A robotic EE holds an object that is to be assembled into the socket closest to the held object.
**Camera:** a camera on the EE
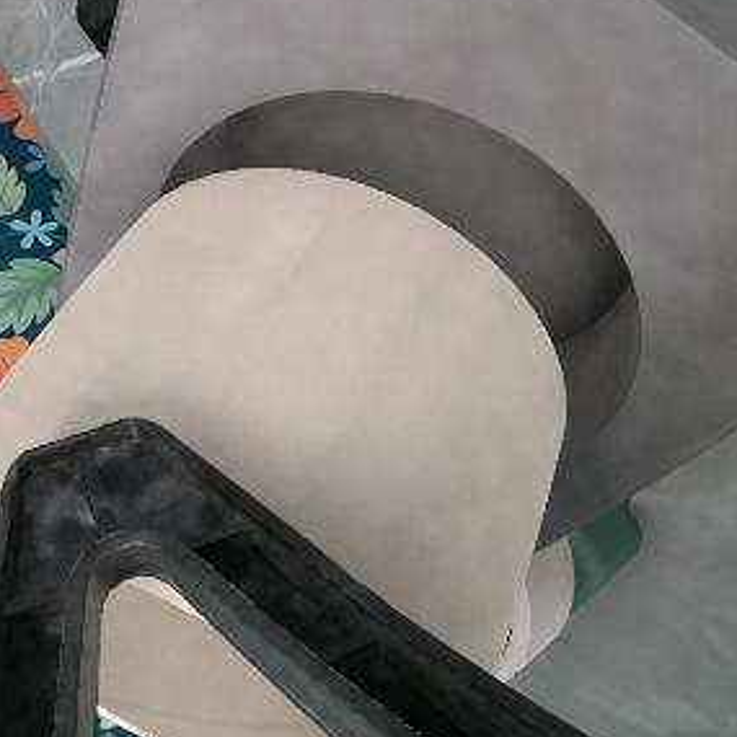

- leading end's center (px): [325, 377]
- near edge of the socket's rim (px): [473, 118]

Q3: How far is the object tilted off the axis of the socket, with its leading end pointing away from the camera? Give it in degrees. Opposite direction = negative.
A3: 0

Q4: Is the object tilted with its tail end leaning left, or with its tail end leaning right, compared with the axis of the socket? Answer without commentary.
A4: left

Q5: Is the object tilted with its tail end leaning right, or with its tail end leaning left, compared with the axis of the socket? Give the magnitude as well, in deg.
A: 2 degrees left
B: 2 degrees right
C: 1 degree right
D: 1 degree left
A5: A

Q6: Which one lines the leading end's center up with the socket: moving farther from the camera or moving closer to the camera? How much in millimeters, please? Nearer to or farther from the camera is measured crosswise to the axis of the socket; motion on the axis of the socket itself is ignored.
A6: closer, 9.8 mm

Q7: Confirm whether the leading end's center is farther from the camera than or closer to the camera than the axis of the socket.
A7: farther
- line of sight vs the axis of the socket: 46 degrees
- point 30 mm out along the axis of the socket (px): [320, 467]
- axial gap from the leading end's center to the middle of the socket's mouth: 7.3 mm
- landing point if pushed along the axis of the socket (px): [339, 347]
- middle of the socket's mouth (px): [381, 322]
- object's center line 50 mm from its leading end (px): [187, 636]
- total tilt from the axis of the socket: 2 degrees
